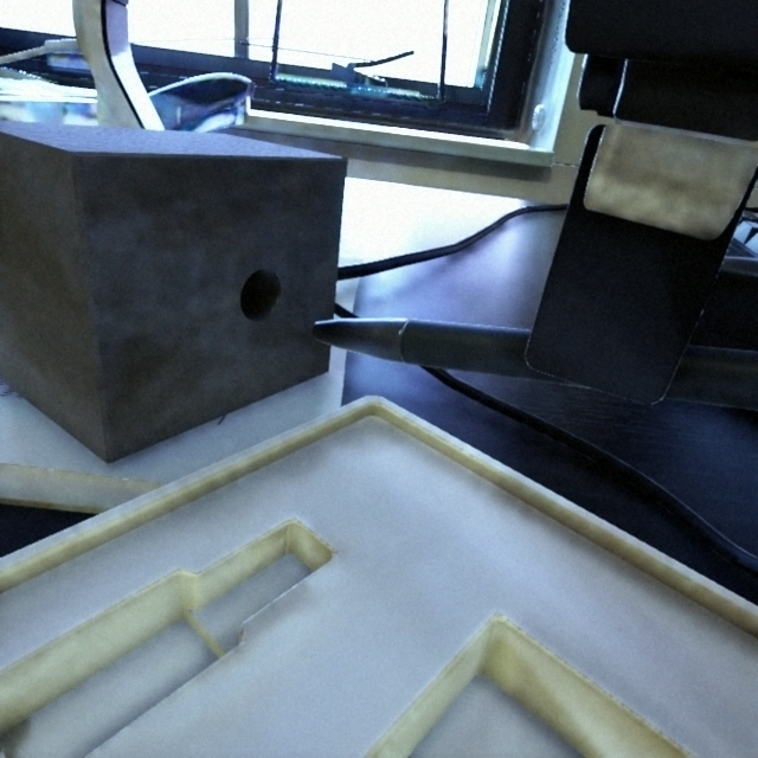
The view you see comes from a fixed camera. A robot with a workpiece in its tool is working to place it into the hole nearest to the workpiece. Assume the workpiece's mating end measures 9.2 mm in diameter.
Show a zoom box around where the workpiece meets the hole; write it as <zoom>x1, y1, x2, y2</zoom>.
<zoom>200, 200, 470, 470</zoom>
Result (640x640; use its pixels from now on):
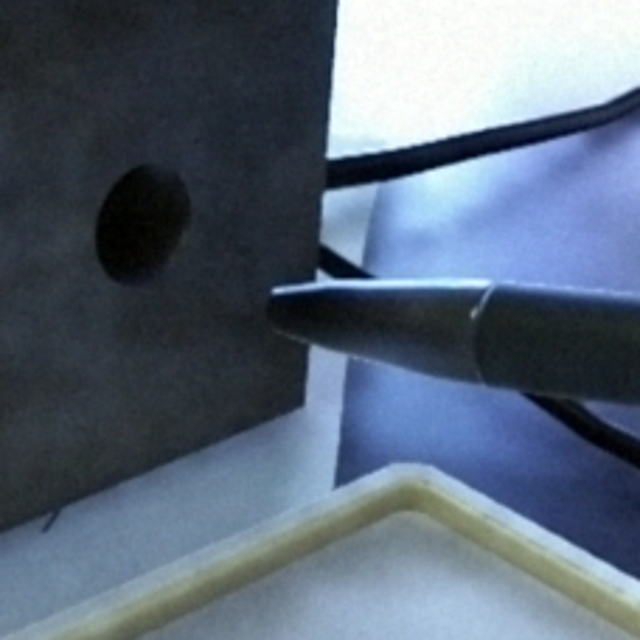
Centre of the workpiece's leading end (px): [277, 309]
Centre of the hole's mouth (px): [144, 226]
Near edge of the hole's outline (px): [100, 207]
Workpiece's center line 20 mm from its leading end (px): [476, 332]
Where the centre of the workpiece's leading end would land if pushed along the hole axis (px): [137, 251]

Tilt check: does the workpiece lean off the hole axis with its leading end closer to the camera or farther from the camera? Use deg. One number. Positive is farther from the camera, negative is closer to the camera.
-5

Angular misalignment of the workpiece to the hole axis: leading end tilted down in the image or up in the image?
Down

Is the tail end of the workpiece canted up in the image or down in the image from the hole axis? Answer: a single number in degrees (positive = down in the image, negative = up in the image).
-14
